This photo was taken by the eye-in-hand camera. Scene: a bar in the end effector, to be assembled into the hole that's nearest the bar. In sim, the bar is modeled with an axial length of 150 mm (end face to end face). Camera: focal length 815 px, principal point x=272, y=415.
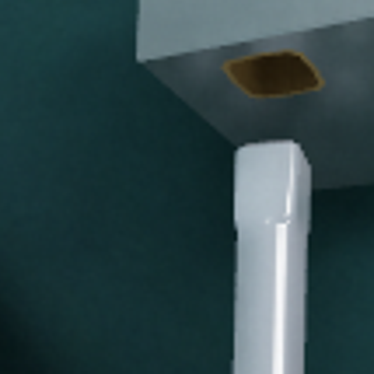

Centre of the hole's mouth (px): x=274, y=75
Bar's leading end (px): x=273, y=153
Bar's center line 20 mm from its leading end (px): x=270, y=284
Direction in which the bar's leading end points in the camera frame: [0.02, -0.99, 0.13]
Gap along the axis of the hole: 8 mm
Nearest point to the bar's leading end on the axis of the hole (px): x=272, y=129
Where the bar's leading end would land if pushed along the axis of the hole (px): x=275, y=102

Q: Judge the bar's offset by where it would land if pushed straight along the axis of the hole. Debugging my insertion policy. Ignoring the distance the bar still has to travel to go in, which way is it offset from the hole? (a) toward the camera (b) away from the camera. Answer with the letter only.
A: b

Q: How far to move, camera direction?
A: 8 mm toward the camera.

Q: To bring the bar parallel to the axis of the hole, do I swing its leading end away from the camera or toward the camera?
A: Toward

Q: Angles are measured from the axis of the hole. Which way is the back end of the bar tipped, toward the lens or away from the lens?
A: Toward the lens
